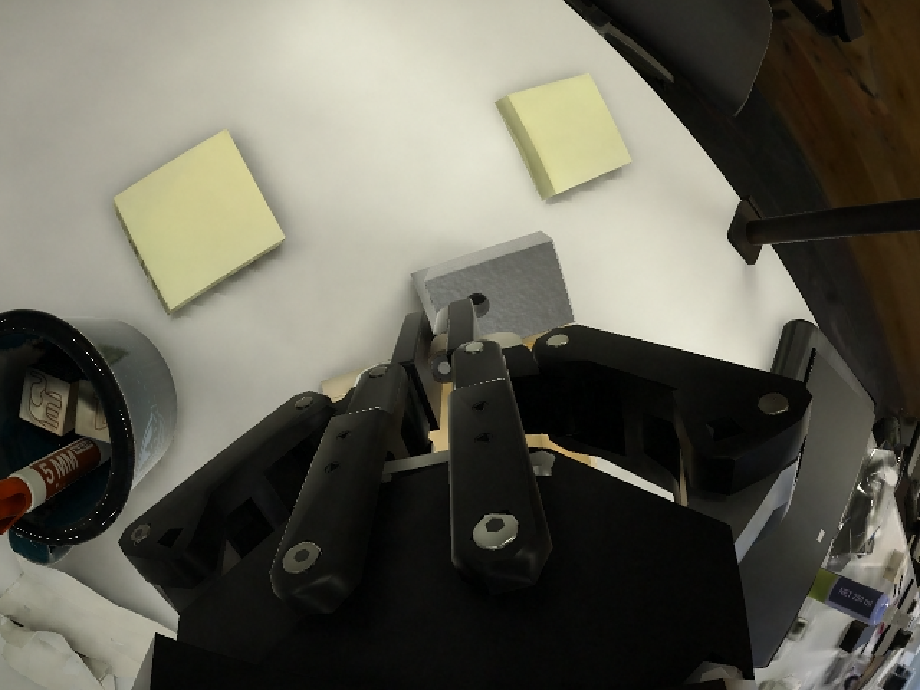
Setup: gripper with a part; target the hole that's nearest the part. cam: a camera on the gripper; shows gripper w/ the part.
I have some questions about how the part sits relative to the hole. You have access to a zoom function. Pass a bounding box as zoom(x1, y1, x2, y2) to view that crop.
zoom(380, 250, 530, 400)
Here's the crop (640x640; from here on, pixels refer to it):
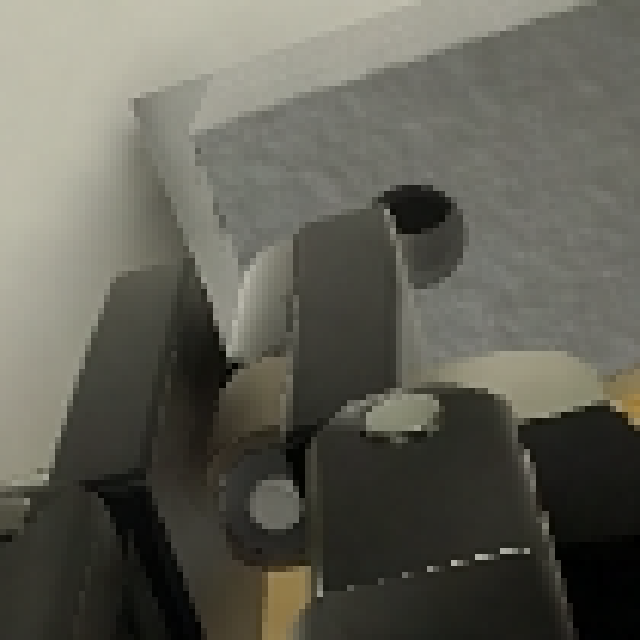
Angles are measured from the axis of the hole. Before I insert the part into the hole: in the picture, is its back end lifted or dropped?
Dropped
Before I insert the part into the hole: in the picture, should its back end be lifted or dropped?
Lifted
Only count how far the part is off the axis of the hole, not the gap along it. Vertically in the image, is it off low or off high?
High
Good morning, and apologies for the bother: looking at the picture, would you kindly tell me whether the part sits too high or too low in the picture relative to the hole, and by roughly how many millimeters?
Too high, by 4.0 mm
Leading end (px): [302, 296]
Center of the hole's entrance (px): [412, 237]
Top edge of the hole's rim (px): [413, 184]
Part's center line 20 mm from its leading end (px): [292, 377]
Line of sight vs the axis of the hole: 15°
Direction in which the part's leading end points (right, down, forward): [0.02, -0.36, 0.93]
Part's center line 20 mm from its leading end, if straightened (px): [292, 370]
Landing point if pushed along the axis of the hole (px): [315, 199]
